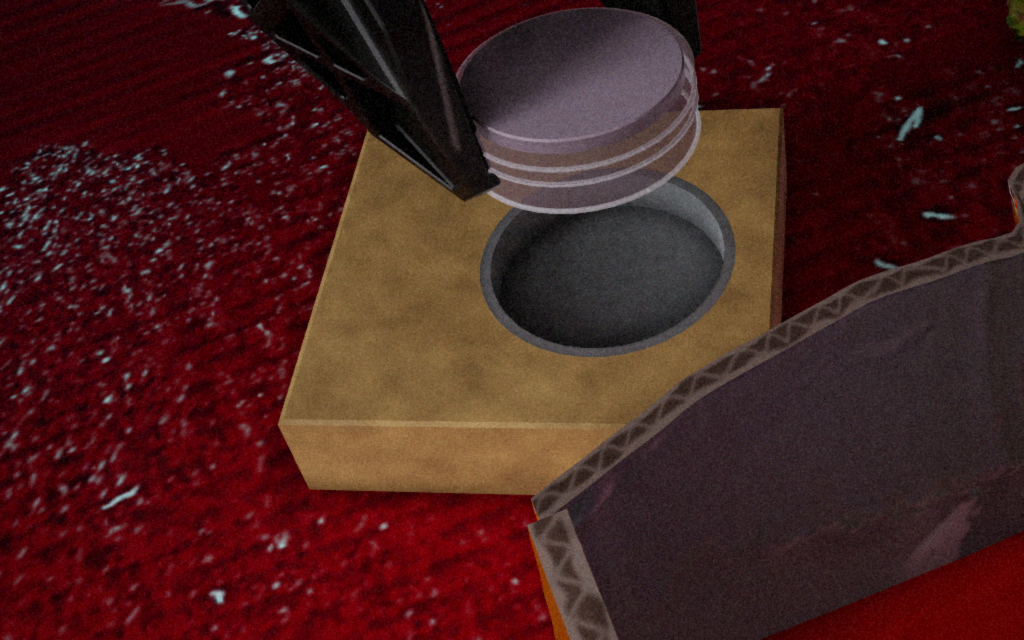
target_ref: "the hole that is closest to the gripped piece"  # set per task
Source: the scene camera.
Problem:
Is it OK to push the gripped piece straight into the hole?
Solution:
Not yet. Swing the gripped piece's tail end 5° toward the camera, pivoting on its lower end. Then guide it straight in.
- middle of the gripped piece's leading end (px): (582, 140)
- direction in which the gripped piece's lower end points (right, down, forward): [0.17, 0.71, 0.68]
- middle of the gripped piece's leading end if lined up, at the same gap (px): (583, 137)
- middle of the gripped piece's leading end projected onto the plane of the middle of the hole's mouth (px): (604, 260)
